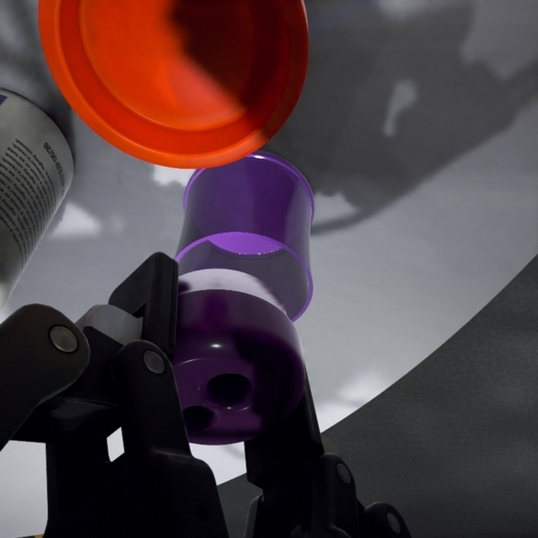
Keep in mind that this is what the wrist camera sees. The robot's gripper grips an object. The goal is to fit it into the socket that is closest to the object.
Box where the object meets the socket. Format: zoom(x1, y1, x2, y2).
zoom(20, 150, 340, 470)
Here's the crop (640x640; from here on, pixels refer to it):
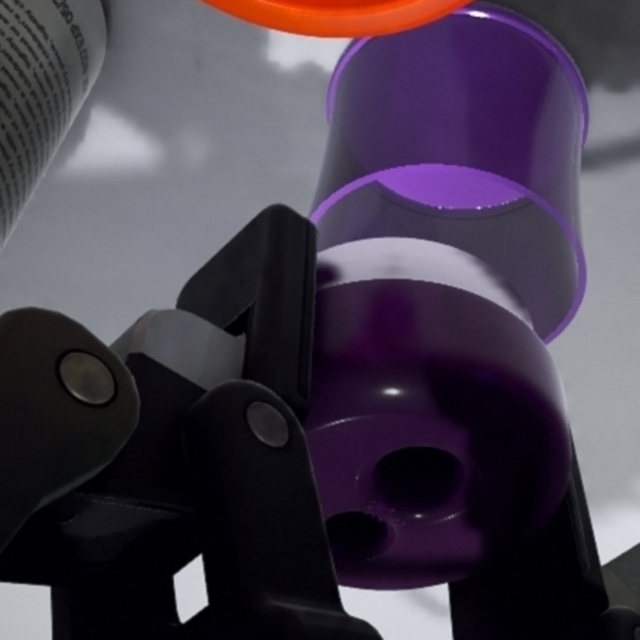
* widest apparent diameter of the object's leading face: 281 px
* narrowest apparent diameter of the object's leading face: 203 px
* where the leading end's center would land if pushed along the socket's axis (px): (403, 284)

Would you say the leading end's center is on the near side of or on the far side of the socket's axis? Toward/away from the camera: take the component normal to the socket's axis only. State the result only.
far side

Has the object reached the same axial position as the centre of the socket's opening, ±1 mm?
no
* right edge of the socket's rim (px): (577, 293)
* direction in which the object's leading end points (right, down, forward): [-0.06, -0.61, 0.79]

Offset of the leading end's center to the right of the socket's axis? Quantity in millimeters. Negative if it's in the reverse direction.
-6

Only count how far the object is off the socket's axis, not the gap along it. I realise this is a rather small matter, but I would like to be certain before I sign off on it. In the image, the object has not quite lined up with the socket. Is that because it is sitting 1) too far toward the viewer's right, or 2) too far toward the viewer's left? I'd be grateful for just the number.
2
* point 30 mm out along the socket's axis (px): (425, 439)

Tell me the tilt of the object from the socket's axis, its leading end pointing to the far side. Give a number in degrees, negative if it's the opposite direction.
5.2

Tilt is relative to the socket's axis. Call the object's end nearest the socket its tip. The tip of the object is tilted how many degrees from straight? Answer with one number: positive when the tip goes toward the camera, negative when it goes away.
-5.2°

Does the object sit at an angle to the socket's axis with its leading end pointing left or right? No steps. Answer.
left

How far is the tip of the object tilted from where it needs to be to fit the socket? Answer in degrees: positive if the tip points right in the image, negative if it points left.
-4.7°
